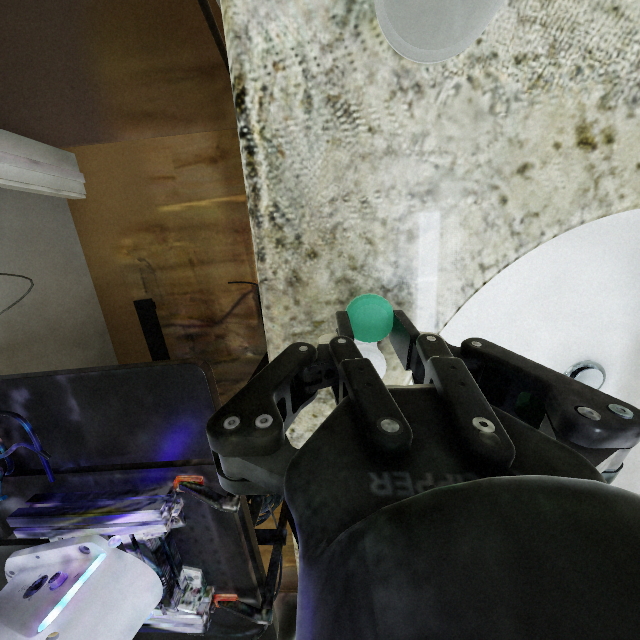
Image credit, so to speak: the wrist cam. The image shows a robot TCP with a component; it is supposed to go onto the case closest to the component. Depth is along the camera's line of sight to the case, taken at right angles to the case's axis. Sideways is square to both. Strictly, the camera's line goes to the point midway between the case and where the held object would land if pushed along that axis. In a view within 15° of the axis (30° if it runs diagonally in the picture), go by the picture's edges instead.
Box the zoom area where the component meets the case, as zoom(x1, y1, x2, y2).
zoom(320, 270, 420, 370)
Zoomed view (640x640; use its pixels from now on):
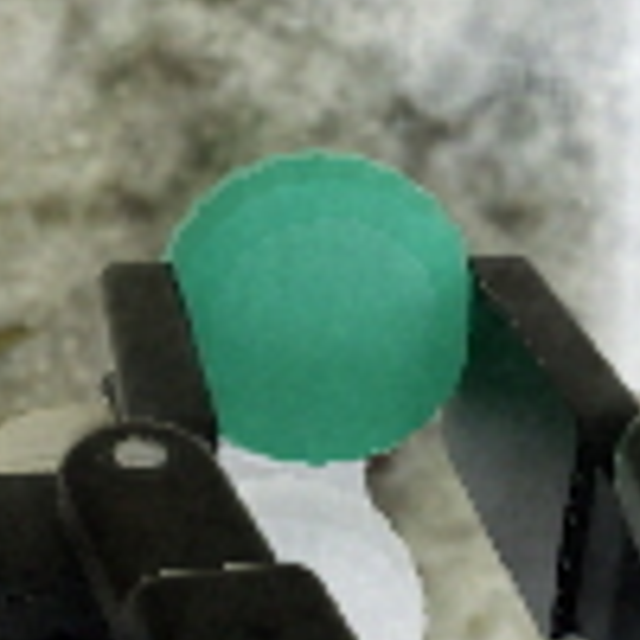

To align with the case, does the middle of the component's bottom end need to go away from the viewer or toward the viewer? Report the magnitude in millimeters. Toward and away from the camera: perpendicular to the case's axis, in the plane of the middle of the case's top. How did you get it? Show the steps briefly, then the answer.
Leading end at [309, 302], case at [300, 354]
Gap along the axis ≈ 6.9 mm
Pushed straight on, it lands at [302, 284]
Its miss has a component of 64.4 px toward the viewer
Scale that way ≈ 8.96 px/mm
Offset = 64.4 / 8.96 = 7.2 mm
Answer: 7.2 mm away
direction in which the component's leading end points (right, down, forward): [0.05, -0.27, 0.96]
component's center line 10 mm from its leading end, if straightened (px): [322, 330]
